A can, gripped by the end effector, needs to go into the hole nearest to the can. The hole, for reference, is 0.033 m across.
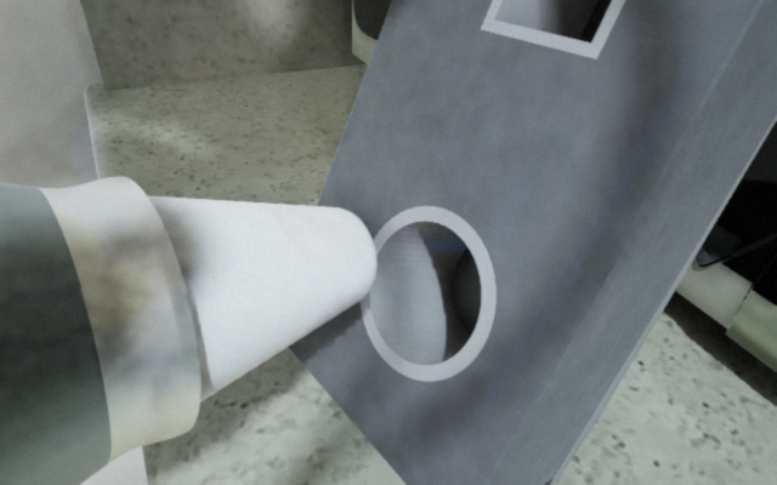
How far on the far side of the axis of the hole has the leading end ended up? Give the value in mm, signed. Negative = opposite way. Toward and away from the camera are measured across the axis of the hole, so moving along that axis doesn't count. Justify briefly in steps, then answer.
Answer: Leading end at [354, 252], hole at [420, 292]
Gap along the axis ≈ 24.5 mm
Pushed straight in, it lands at [433, 257]
Its miss has a component of 12.7 px nearer to the camera
Scale that way ≈ 3.44 px/mm
Offset = 12.7 / 3.44 = 3.7 mm
Answer: -3.7
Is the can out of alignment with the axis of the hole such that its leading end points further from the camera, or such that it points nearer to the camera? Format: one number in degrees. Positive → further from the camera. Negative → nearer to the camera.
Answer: -7
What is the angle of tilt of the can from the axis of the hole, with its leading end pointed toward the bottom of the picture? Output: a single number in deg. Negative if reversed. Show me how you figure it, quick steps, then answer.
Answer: Leading end at [354, 252]
50 mm back along its center line: [44, 333]
If it were straight, that would be at [44, 234]
The difference has a component of 100.5 px toward the bottom of the picture
At about 8.25 px/mm, that's 100.5 / 8.25 = 12.2 mm
Its rear end leans asin(12.2 / 50) = 14° that way, so its leading end points toward the top of the picture
Answer: -14
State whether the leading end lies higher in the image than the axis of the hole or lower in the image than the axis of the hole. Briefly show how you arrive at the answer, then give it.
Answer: Leading end at [354, 252], hole at [420, 292]
Gap along the axis ≈ 24.5 mm
Pushed straight in, it lands at [433, 257]
Its miss has a component of 35.3 px toward the top of the picture
Scale that way ≈ 4.37 px/mm
Offset = 35.3 / 4.37 = 8.1 mm
Answer: Higher
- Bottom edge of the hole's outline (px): [419, 364]
